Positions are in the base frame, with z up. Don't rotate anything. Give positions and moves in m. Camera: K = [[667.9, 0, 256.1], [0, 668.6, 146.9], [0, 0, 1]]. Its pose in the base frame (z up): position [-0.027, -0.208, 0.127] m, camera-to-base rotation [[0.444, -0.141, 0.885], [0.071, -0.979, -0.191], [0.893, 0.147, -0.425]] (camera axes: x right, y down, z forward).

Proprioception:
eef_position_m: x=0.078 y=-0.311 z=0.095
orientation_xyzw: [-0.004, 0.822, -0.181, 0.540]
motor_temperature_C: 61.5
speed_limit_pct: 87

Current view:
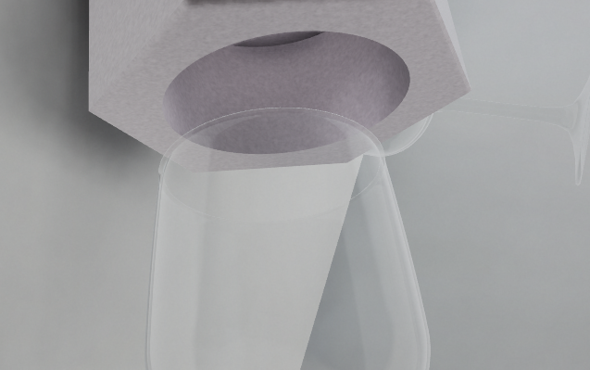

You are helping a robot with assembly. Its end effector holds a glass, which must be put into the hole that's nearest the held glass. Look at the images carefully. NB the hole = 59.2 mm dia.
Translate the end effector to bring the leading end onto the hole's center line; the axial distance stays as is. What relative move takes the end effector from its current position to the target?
x=-0.003 y=0.005 z=0.007

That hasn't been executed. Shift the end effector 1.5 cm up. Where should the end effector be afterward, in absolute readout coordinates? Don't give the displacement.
x=0.078 y=-0.311 z=0.110
